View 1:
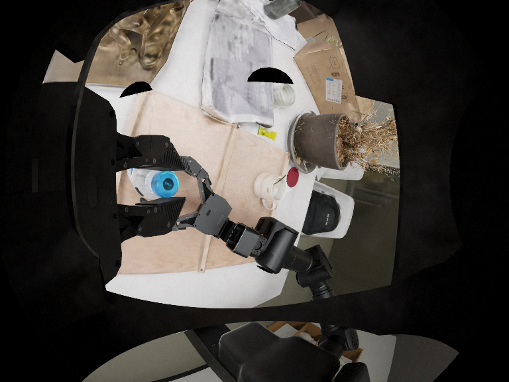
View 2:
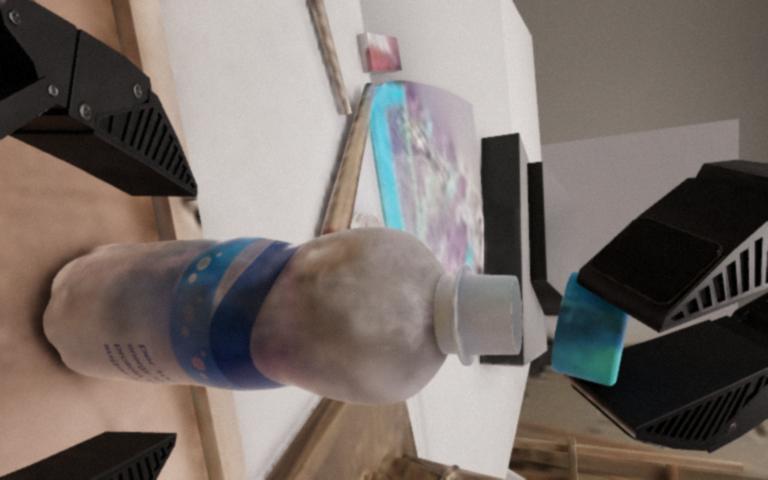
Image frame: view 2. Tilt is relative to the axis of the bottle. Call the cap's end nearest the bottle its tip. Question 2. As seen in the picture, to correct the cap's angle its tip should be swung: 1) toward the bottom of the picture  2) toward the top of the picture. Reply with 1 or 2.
1

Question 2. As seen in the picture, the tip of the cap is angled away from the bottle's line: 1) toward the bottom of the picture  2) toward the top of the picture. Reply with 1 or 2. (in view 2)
2

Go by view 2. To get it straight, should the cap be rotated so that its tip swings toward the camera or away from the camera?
Toward the camera

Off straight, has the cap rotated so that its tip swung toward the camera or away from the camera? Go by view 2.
Away from the camera

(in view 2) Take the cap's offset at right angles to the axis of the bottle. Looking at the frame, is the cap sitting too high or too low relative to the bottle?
Too low

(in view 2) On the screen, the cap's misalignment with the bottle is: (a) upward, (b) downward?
(b) downward
